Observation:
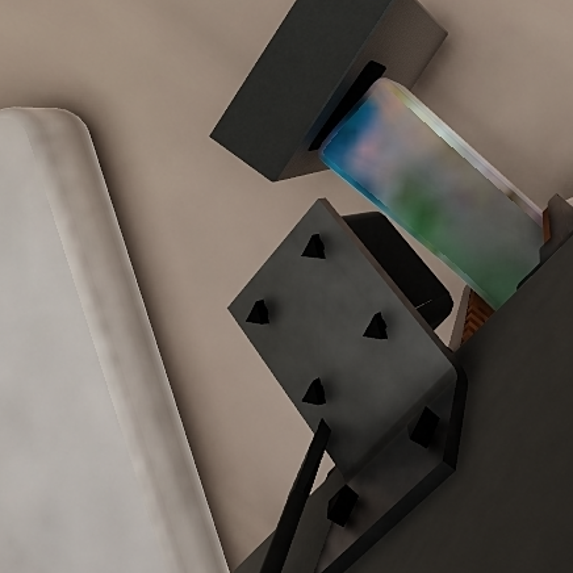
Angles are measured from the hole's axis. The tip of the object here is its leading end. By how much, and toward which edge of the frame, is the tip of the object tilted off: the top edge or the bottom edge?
6° toward the top edge
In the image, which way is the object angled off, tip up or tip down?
Tip up
